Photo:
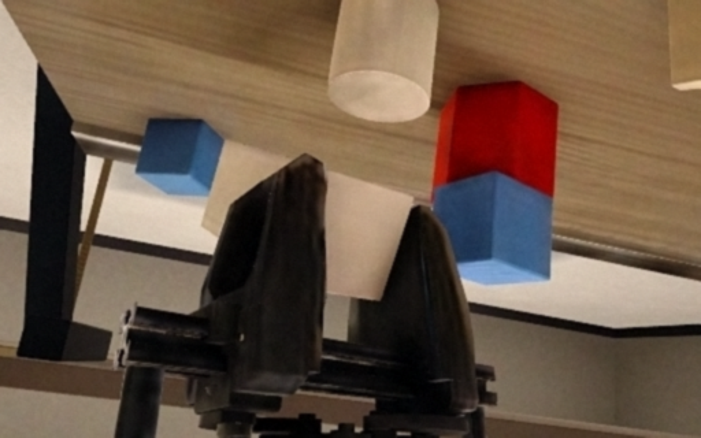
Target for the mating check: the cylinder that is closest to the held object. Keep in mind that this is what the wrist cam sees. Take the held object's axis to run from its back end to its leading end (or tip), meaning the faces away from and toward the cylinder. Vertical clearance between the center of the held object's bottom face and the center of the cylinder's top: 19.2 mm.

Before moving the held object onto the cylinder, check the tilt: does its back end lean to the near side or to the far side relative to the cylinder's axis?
far side
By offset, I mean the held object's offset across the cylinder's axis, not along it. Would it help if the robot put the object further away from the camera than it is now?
No
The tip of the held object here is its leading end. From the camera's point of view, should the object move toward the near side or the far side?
Toward the near side.
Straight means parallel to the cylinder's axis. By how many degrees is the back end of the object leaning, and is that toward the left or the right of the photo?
9°, toward the left.
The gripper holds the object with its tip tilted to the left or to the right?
The tip is tilted to the right.
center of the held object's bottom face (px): x=310, y=164
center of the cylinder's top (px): x=378, y=100
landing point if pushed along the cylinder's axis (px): x=320, y=104
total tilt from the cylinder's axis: 21 degrees
